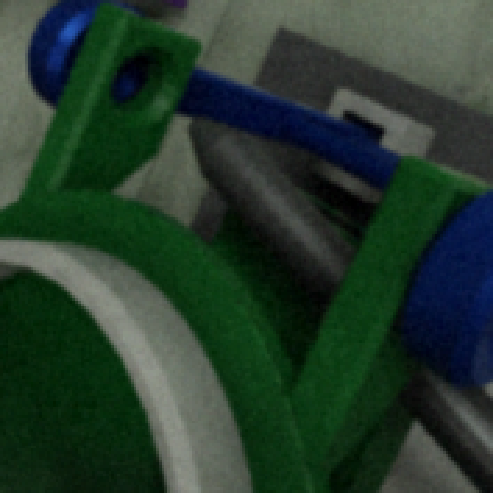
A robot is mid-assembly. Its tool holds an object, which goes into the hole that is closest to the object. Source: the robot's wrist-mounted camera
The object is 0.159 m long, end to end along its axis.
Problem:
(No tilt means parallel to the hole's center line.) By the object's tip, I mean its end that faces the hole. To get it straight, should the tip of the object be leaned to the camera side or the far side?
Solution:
Lean it 13.3° to the far side.
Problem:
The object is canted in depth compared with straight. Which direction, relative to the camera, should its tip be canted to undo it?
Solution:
Away from the camera
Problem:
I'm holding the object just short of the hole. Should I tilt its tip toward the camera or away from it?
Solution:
Away from the camera.
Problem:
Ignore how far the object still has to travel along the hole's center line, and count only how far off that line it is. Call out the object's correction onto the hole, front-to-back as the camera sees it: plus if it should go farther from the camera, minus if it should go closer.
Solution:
-5.5 mm
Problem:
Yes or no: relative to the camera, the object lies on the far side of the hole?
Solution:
Yes
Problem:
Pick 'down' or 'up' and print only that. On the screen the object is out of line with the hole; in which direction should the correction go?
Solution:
up
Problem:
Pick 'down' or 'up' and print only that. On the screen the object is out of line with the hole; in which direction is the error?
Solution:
down
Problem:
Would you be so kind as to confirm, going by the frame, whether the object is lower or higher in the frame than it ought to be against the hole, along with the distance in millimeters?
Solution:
Lower, 0.9 mm
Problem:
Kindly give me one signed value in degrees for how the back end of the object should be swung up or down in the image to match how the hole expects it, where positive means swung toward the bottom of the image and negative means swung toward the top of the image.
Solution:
-15.2°
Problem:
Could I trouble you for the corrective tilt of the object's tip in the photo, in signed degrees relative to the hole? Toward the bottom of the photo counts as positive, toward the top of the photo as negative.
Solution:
+15.2°
